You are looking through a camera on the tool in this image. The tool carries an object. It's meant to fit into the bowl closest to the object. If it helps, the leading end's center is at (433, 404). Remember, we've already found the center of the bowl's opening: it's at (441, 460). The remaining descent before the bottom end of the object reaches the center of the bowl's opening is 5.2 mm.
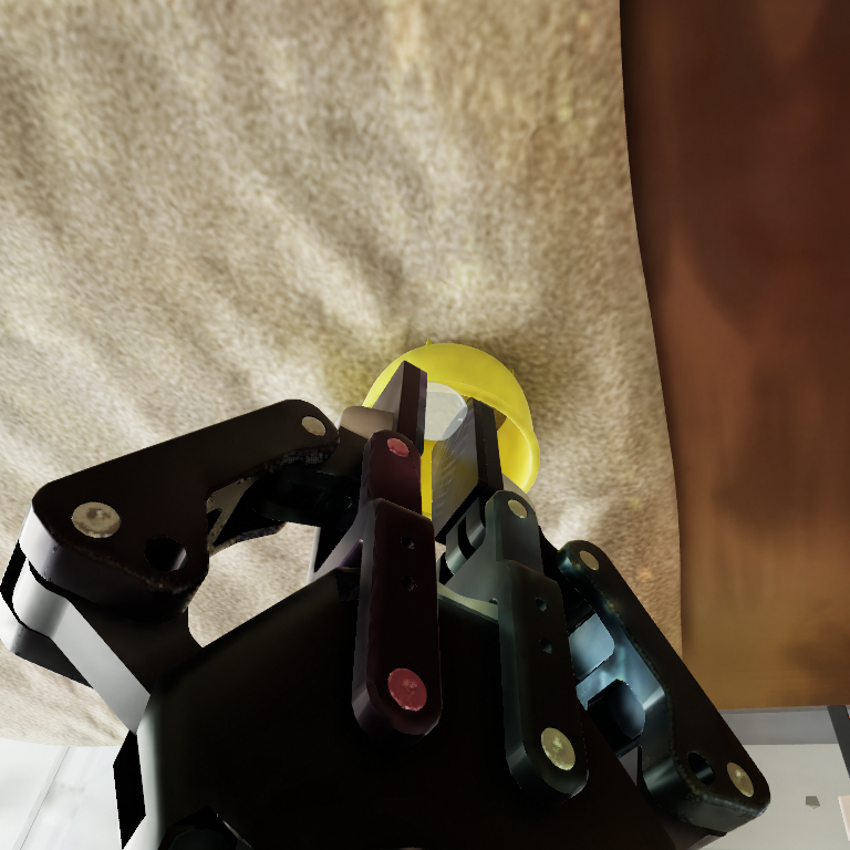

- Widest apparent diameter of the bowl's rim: 178 px
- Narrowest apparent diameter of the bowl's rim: 122 px
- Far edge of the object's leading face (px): (430, 428)
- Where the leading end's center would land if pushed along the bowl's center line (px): (436, 392)
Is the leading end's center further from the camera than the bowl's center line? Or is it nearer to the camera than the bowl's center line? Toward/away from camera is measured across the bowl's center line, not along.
Nearer
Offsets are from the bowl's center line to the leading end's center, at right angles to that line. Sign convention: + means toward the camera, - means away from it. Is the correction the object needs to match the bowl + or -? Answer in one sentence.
The correction is -.
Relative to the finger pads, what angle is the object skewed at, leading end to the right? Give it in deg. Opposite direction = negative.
1
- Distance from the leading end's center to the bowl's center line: 27.4 mm
